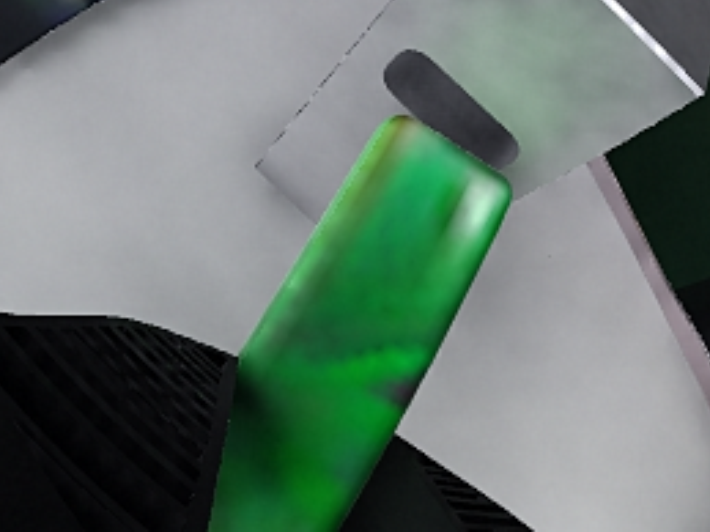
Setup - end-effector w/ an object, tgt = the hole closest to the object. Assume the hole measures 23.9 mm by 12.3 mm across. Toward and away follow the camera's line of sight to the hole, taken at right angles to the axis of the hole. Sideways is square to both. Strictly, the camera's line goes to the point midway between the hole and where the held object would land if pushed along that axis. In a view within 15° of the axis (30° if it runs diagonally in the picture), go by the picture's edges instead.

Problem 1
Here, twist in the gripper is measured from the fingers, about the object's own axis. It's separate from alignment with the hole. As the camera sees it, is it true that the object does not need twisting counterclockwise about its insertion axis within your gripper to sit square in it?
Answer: Yes
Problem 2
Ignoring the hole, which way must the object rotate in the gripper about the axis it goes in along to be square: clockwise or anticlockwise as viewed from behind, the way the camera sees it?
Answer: clockwise
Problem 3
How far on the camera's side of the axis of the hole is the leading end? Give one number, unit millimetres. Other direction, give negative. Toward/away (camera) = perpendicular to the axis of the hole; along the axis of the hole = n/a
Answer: -4
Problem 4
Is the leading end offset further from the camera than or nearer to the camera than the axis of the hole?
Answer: Further
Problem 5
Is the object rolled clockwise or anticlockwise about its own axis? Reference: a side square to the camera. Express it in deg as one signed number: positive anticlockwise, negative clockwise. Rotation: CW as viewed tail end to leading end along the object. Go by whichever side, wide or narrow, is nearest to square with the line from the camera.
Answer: -9
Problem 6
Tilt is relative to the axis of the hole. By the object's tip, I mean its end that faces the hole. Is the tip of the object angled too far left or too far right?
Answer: Too far left
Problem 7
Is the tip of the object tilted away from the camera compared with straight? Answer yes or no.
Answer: no
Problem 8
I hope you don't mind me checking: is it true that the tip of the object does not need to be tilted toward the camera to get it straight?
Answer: Yes
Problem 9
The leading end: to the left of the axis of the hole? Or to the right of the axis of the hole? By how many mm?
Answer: 4 mm right
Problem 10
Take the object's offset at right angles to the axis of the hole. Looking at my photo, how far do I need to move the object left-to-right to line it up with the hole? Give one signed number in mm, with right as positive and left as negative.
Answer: -4 mm
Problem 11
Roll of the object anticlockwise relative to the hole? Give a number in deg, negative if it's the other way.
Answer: +6
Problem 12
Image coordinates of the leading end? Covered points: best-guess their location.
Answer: (451, 150)
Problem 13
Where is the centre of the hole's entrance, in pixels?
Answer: (449, 114)
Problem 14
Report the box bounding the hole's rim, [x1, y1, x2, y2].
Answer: [383, 49, 518, 172]
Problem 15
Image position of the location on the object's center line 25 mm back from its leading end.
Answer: (371, 291)
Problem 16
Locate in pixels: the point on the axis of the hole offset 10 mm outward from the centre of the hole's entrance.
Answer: (416, 157)
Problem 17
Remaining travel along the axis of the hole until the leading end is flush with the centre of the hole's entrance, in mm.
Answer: 2 mm
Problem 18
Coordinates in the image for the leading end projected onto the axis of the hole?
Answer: (442, 123)
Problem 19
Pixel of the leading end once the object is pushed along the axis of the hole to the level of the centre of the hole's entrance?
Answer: (458, 140)
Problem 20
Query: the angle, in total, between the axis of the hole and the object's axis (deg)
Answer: 15
